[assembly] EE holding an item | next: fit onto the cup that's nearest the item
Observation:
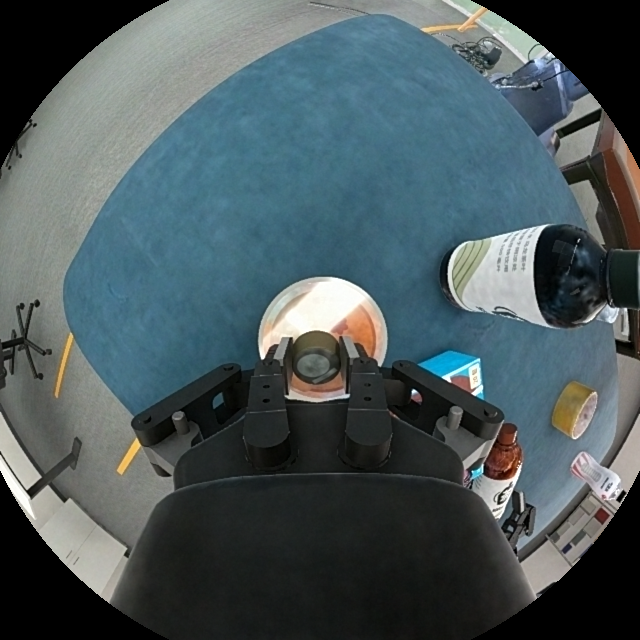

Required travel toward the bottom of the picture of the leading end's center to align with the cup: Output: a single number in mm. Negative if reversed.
0.1
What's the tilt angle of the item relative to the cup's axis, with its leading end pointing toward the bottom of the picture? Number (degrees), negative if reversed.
-20
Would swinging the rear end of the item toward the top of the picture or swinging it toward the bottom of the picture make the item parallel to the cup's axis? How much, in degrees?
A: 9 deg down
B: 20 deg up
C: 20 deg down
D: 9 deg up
B
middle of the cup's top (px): (322, 346)
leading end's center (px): (316, 350)
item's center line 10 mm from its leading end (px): (316, 359)
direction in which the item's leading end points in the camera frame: [-0.03, -0.48, 0.88]
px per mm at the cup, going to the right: 1.4
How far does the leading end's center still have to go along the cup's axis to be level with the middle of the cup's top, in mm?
Hard to tell from nearly end-on: probably 6 to 24 mm. A look from the side would help.
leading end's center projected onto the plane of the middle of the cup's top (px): (315, 345)
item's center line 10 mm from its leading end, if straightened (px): (316, 354)
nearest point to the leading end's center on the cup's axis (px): (323, 350)
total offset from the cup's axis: 4.6 mm
